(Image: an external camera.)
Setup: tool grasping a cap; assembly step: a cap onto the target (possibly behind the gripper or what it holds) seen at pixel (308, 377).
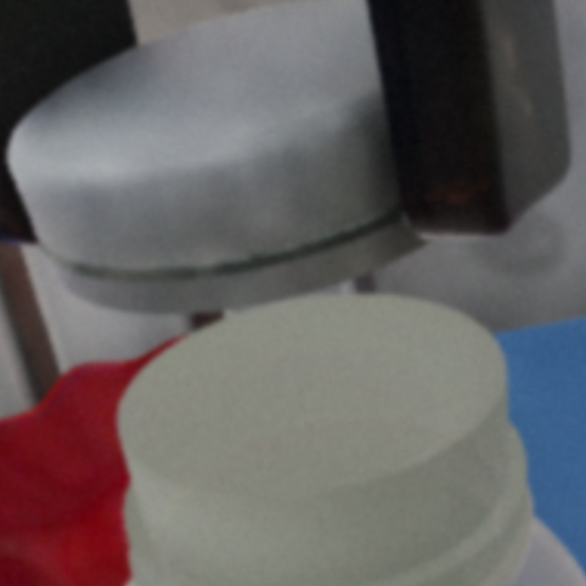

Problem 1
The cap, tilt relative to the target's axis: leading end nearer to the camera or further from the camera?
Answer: Further
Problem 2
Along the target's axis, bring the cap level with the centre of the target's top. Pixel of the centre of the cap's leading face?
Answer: (297,349)
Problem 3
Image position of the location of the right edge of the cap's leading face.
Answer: (483,140)
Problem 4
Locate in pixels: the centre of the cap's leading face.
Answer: (265,190)
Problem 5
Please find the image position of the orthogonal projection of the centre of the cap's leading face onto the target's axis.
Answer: (276,210)
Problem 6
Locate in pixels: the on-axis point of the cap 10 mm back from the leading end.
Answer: (234,86)
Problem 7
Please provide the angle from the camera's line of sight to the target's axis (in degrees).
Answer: 62
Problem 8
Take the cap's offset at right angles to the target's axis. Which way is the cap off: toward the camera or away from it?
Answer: Away from the camera, 5.9 mm.
